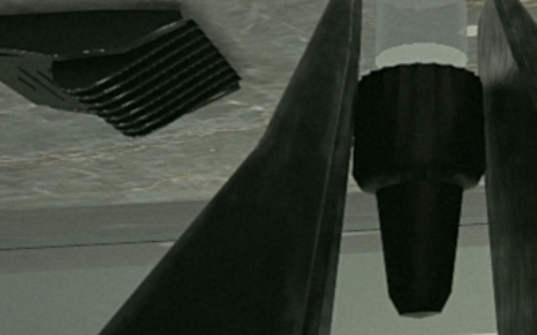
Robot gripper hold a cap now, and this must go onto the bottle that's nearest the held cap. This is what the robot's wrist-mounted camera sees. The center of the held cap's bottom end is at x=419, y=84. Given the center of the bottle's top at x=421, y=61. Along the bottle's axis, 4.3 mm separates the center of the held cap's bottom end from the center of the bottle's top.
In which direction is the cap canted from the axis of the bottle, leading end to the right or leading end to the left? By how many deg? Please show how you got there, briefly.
Leading end at x=419, y=84
20 mm back along its center line: x=420, y=259
If it were straight, that would be at x=418, y=259
The difference has a component of 1.6 px to the right
At about 9.24 px/mm, that's 1.6 / 9.24 = 0.2 mm
Its tail end leans asin(0.2 / 20) = 1° that way, so its leading end points to the left
Final answer: left, 1°
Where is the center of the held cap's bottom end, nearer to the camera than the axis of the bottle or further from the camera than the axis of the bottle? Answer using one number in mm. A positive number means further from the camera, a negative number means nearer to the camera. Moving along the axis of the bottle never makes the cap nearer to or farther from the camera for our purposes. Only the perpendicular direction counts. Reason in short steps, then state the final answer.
Leading end at x=419, y=84, bottle at x=421, y=61
Gap along the axis ≈ 4.3 mm
Pushed straight on, it lands at x=419, y=51
Its miss has a component of 9.9 px nearer to the camera
Scale that way ≈ 3.07 px/mm
Offset = 9.9 / 3.07 = 3.2 mm
Final answer: -3.2
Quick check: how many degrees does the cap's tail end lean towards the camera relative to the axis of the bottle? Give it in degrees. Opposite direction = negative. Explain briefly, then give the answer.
Leading end at x=419, y=84
20 mm back along its center line: x=420, y=259
If it were straight, that would be at x=418, y=259
The difference has a component of 0.7 px further from the camera
At about 1.67 px/mm, that's 0.7 / 1.67 = 0.4 mm
Its tail end leans asin(0.4 / 20) = 1° that way, so its leading end points nearer to the camera
Final answer: -1
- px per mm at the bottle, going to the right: 7.9
